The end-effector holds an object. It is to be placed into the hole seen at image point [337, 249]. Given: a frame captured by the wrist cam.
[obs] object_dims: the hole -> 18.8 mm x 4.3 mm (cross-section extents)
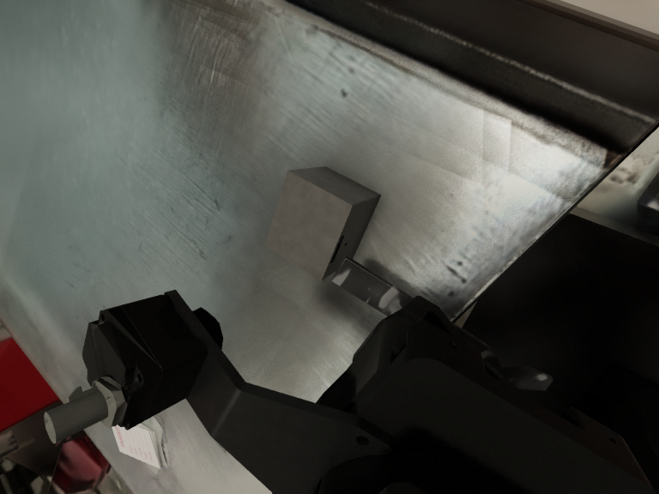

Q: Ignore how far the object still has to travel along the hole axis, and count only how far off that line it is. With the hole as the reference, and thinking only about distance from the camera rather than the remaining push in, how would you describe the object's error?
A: Closer to the camera than the target
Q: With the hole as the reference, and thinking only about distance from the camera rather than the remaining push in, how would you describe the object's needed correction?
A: Further from the camera
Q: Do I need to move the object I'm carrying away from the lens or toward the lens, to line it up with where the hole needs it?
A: I need to move it away from the lens.
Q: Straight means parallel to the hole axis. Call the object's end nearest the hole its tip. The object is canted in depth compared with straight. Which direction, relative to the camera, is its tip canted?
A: Toward the camera
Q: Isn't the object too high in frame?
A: No
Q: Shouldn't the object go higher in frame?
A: Yes
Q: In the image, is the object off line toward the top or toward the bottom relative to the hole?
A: Toward the bottom
